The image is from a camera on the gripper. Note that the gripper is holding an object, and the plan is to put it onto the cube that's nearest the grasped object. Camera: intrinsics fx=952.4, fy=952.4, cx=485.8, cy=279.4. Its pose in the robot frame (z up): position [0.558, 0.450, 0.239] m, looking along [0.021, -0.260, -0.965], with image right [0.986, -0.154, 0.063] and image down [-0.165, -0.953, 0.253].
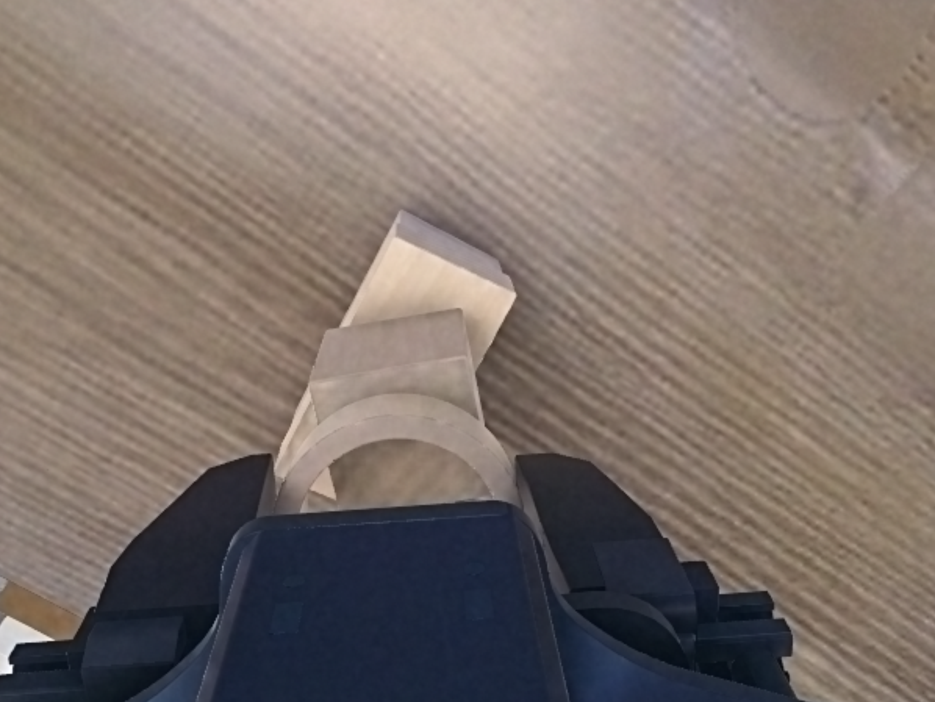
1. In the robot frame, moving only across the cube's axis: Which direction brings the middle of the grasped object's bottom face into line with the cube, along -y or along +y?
+y
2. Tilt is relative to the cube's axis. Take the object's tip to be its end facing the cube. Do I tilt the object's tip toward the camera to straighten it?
Yes.
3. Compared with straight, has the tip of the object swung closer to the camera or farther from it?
farther
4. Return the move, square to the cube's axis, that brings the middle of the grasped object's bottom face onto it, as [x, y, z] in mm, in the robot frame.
[1.6, 9.2, 0.0]
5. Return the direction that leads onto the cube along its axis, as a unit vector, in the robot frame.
[0.00, 0.00, -1.00]
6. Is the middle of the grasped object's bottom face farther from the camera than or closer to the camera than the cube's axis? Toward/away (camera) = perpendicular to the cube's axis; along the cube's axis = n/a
farther
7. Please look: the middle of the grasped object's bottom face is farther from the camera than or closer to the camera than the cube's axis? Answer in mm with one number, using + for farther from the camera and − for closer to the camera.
9
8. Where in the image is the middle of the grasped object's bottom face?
[401, 505]
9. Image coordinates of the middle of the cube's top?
[402, 440]
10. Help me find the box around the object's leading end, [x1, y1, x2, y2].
[283, 392, 518, 615]
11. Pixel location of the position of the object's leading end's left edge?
[282, 501]
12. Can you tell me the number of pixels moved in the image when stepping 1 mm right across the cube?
5.5
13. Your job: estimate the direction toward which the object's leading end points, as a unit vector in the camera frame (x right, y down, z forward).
[-0.07, -0.11, 0.99]
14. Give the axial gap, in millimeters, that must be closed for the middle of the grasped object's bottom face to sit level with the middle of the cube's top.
7 mm
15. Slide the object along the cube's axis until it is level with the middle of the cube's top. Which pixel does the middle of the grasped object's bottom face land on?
[402, 487]
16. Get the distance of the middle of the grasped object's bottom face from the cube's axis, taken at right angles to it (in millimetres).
9 mm
